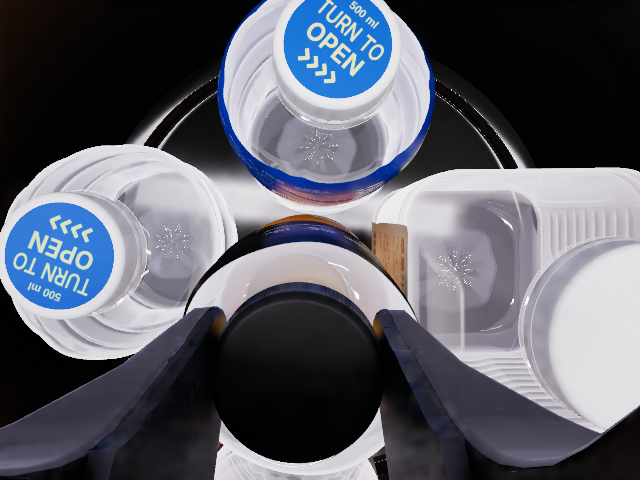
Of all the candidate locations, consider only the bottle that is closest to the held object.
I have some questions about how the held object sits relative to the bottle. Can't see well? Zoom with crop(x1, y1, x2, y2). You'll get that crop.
crop(190, 130, 540, 480)
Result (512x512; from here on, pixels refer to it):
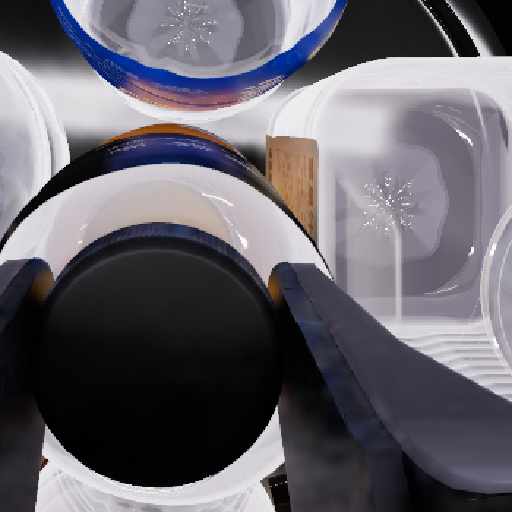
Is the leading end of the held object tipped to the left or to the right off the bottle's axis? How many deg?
0°
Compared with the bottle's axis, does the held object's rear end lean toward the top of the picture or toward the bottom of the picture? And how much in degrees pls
Down, 3°
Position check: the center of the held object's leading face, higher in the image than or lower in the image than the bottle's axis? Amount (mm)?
Higher, 8 mm
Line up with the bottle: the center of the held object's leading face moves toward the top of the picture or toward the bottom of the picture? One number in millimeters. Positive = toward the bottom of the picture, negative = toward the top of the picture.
+8
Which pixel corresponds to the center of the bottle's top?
[152, 401]
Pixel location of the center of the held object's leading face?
[159, 342]
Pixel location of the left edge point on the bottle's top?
[54, 401]
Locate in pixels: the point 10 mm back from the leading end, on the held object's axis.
[157, 362]
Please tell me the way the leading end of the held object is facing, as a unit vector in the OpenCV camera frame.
[0.00, -0.07, 1.00]
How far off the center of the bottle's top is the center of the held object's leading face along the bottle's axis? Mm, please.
Hard to tell when looking along the axis: about 0 to 11 mm. A look from the side would settle it.
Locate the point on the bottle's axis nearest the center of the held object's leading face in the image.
[150, 409]
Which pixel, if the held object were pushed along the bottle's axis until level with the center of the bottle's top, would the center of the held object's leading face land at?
[160, 336]
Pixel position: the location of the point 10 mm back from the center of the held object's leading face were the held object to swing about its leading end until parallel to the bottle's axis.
[156, 358]
